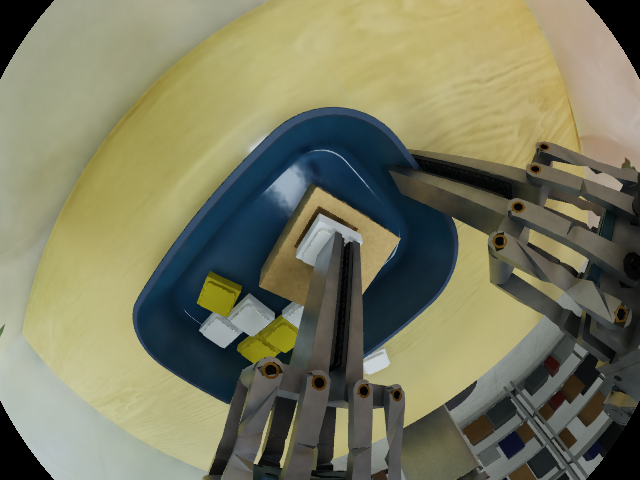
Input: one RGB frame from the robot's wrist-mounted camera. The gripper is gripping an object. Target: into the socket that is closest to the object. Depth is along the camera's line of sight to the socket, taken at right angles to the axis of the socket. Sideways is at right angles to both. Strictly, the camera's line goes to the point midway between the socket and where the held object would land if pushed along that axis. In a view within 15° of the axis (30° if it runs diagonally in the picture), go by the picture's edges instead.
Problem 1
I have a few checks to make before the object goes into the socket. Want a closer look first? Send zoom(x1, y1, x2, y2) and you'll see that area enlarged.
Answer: zoom(280, 160, 410, 290)
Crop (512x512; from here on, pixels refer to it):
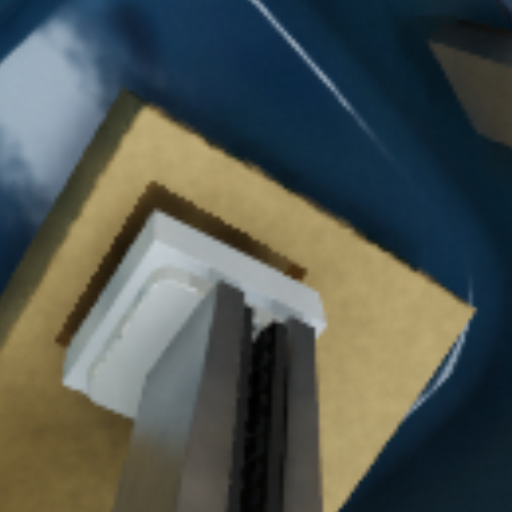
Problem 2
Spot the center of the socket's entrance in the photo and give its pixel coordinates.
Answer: (182, 305)
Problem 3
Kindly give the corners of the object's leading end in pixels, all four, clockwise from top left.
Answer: (154, 208), (319, 291), (221, 417), (66, 349)
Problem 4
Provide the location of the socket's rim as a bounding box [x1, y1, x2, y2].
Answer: [53, 179, 308, 420]
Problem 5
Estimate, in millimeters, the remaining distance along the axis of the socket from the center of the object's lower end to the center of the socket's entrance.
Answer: 7.8 mm
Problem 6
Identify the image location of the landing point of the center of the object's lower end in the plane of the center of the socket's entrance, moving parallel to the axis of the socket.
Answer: (182, 306)
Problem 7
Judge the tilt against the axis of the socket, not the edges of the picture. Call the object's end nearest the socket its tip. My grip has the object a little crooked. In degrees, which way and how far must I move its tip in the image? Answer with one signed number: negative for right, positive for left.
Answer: 14°
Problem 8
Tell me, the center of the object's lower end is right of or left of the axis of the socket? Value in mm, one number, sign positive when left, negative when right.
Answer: 0.0
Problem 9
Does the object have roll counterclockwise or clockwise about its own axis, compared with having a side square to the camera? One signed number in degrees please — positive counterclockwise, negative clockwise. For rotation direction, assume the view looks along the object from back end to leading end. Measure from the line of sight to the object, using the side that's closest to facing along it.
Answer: -32
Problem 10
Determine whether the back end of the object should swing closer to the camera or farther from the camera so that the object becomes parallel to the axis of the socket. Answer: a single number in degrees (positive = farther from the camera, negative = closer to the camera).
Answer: -10
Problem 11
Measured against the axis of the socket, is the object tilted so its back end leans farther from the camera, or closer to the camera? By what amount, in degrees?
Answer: 10 degrees farther
